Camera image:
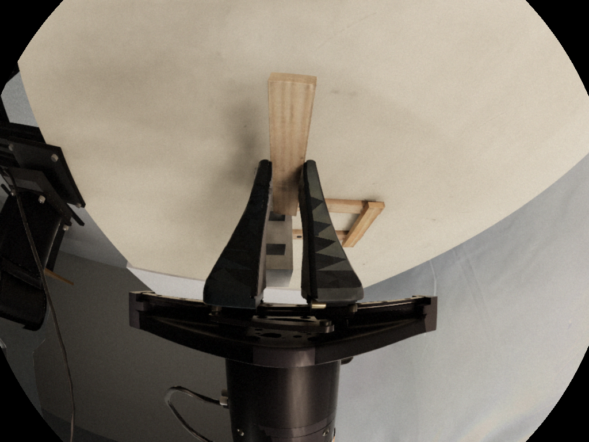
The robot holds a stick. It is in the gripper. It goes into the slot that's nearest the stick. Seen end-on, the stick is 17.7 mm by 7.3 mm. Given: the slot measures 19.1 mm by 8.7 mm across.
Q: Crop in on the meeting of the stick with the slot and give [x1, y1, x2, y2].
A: [230, 140, 330, 240]
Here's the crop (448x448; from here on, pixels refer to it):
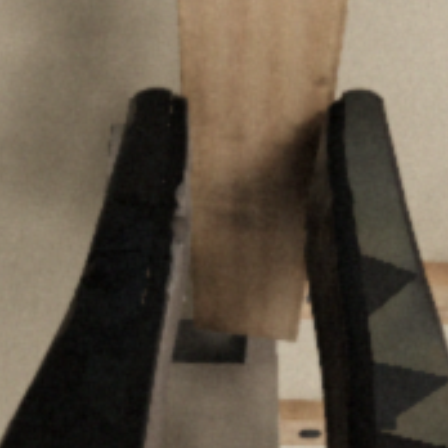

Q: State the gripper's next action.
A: Swing the stick's tail end 5.6 deg away from the camera, pivoting on its leading end. Roll it 7.5 deg counterclockwise, as seen from its tail end. Shift the stick 9.1 mm left and 3.1 mm toward the camera. Then guide it straight in.

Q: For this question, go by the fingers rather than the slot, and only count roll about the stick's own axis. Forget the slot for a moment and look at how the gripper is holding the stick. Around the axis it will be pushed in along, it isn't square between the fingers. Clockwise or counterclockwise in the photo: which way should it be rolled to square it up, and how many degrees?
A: counterclockwise, 6.4 degrees

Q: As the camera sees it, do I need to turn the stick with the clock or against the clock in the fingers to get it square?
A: against
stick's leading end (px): (248, 318)
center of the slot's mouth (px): (193, 340)
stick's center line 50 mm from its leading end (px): (257, 140)
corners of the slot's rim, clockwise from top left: (139, 318), (249, 320), (249, 364), (136, 361)
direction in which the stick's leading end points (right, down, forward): [-0.06, 0.41, 0.91]
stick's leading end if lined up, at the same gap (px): (193, 330)
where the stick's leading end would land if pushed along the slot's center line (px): (247, 328)
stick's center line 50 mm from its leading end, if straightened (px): (268, 112)
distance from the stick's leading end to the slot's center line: 9.6 mm
